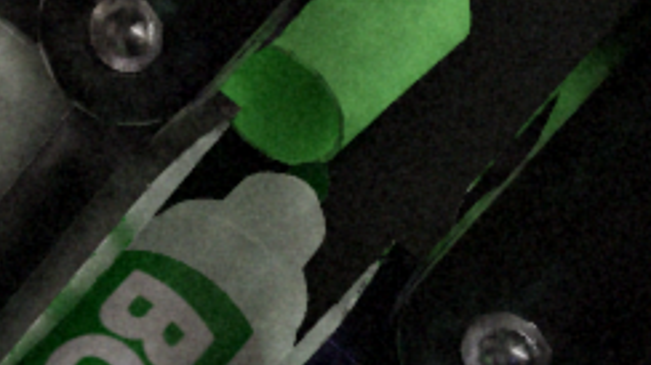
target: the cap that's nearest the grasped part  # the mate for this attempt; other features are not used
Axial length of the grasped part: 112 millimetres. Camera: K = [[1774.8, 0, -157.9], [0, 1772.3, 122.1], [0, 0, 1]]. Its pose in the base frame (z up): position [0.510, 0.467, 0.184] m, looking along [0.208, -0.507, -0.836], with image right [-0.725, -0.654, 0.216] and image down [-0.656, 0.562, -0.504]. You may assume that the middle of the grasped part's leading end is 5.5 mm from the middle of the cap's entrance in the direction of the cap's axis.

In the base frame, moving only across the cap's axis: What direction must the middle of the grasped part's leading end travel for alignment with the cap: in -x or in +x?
+x
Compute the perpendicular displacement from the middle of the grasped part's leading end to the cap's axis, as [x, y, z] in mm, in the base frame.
[7.4, 0.0, -3.5]
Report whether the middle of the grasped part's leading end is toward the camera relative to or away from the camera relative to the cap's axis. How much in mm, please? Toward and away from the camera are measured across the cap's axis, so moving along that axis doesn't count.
toward, 4 mm
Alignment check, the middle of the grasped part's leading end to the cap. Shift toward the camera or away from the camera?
away
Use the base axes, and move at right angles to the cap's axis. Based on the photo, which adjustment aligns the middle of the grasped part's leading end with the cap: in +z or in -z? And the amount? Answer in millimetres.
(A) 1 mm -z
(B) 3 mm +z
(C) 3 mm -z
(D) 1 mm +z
C
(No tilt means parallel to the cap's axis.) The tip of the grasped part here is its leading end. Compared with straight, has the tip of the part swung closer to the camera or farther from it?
farther
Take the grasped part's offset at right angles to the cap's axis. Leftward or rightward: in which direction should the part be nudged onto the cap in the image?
Leftward
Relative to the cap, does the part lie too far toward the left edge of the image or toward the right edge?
It lies too far toward the right edge.
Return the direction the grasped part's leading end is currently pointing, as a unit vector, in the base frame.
[0.00, -0.99, -0.17]
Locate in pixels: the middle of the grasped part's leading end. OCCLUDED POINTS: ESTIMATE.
(321, 167)
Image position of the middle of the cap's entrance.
(276, 104)
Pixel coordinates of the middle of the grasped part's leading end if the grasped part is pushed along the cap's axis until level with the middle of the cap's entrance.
(350, 135)
